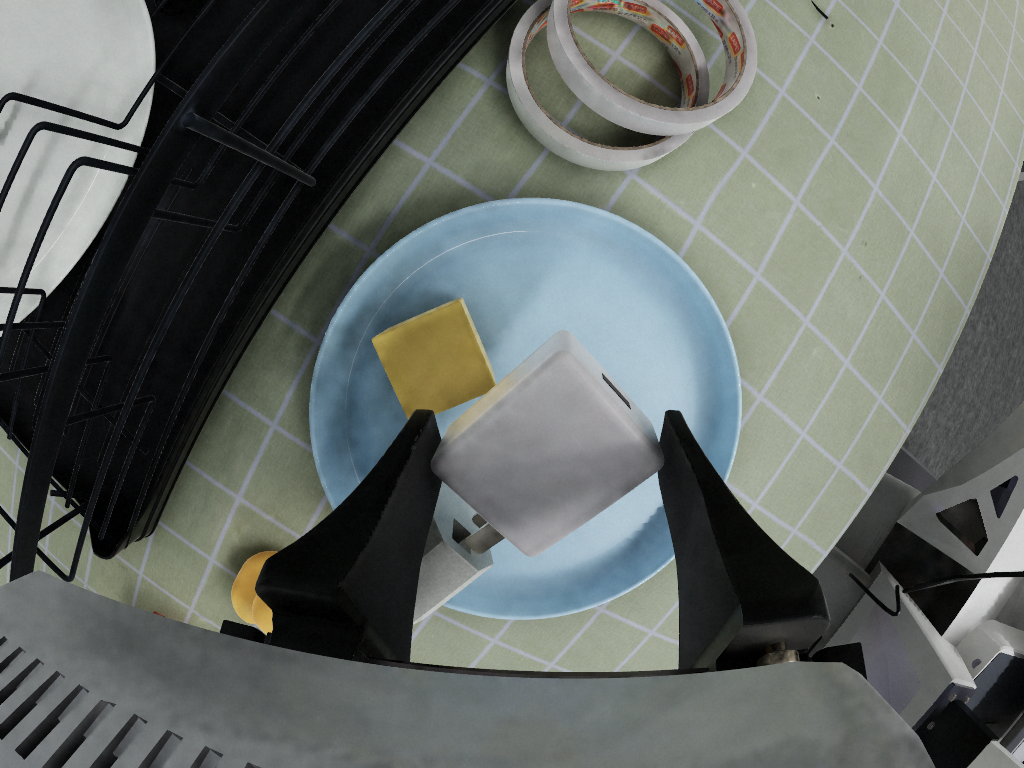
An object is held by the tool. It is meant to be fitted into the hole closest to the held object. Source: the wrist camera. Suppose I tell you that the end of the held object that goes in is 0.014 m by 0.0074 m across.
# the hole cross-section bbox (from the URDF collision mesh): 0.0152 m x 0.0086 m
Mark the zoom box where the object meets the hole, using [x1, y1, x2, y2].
[430, 410, 640, 620]
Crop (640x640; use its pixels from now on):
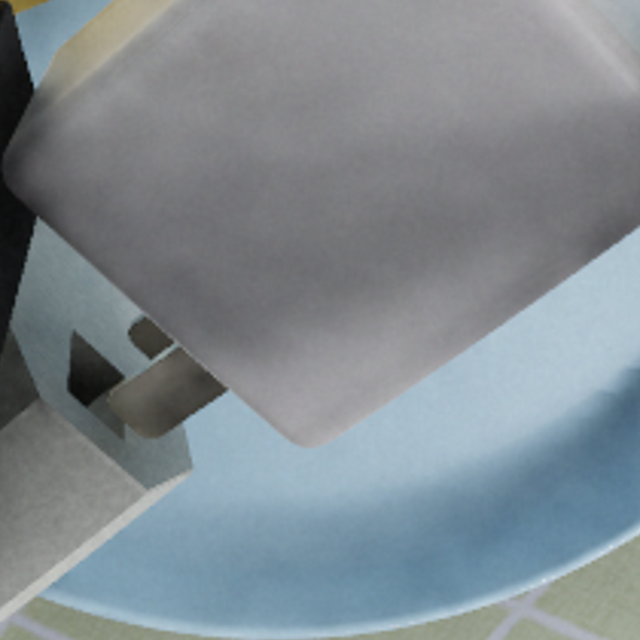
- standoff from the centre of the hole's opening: 4.1 mm
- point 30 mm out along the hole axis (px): (298, 211)
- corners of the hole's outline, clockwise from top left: (72, 328), (124, 375), (124, 441), (67, 391)
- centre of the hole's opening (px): (97, 383)
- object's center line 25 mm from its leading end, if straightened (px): (307, 239)

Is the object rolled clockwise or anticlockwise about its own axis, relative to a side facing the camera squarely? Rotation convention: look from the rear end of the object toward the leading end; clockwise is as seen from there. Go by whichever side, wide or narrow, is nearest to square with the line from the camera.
anticlockwise
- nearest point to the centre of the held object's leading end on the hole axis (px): (123, 361)
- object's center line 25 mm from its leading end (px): (305, 262)

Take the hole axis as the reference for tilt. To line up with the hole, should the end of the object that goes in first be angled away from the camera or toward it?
toward
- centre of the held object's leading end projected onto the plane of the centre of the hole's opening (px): (109, 406)
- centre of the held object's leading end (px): (135, 384)
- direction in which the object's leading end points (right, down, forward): [-0.72, 0.62, 0.31]

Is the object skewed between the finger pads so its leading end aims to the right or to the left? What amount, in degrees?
48° left

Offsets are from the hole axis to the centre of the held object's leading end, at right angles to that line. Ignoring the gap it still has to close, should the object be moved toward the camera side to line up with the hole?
No

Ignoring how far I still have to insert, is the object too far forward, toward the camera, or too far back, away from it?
It's too far forward.
